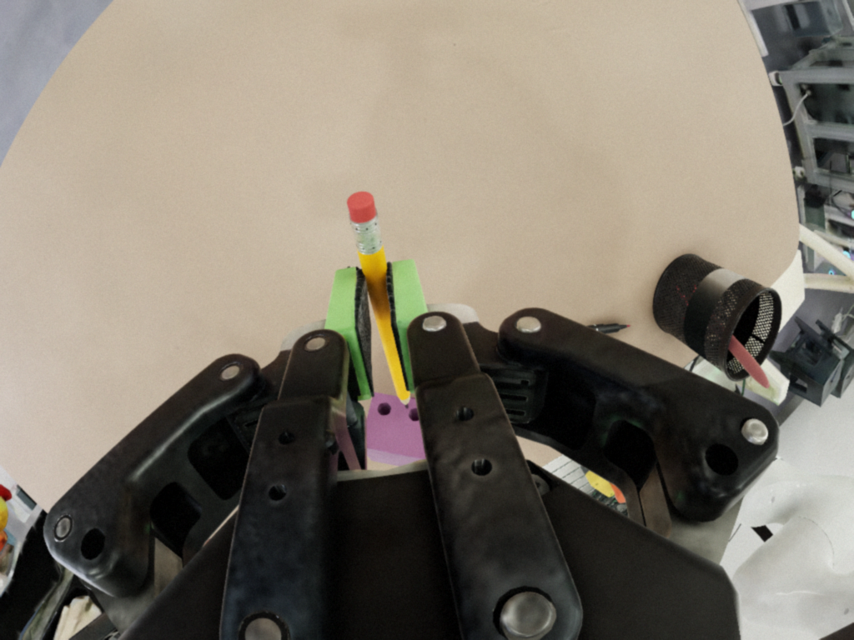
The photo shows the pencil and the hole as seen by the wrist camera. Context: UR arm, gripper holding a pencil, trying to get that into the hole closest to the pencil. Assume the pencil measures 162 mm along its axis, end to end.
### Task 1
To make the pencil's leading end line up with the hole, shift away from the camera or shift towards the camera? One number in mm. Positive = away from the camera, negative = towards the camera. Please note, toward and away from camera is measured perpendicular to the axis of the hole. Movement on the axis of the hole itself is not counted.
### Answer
-3
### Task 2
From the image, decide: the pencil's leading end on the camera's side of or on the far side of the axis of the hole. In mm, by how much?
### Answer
Far side, 3 mm
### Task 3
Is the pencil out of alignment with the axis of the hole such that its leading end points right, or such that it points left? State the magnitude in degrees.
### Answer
Right, 1°
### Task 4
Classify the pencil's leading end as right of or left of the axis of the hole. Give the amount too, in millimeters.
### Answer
Left, 4 mm
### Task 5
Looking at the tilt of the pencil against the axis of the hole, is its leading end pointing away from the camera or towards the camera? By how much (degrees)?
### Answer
Away, 1°
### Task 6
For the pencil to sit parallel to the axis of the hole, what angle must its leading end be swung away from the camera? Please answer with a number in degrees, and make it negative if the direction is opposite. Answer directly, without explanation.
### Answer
-1
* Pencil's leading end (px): [407, 407]
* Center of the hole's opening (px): [415, 414]
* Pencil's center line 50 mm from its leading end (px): [399, 377]
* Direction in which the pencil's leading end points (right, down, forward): [0.03, 0.51, 0.86]
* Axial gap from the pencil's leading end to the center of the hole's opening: 8 mm
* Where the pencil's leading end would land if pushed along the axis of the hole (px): [408, 411]
